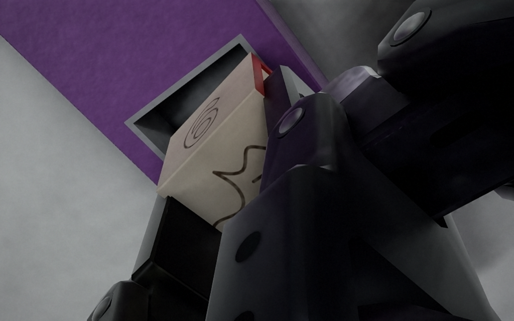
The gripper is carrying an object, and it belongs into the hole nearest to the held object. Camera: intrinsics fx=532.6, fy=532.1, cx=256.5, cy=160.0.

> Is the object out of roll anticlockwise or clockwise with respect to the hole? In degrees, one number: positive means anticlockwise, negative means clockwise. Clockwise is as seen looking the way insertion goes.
10

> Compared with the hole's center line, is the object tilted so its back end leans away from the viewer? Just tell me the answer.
No

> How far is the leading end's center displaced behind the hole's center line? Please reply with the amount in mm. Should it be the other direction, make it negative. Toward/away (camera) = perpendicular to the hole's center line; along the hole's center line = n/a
-2.2

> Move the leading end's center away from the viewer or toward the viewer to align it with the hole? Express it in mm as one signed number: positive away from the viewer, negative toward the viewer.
2.2

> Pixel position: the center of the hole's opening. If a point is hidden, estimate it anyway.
(226, 131)

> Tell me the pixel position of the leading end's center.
(252, 131)

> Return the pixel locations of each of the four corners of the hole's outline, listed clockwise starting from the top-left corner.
(133, 123), (240, 42), (317, 139), (215, 206)

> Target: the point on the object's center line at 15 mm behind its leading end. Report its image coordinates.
(255, 155)

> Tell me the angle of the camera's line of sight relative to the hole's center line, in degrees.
27

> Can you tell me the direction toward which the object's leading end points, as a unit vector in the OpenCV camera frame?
[-0.05, -0.42, 0.91]

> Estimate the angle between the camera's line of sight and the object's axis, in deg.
22

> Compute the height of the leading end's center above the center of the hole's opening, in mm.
5.0

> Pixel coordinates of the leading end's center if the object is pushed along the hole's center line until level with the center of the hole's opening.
(251, 123)

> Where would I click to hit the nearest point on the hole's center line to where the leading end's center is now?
(226, 140)

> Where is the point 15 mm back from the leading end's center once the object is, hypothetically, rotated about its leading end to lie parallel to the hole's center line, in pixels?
(255, 161)
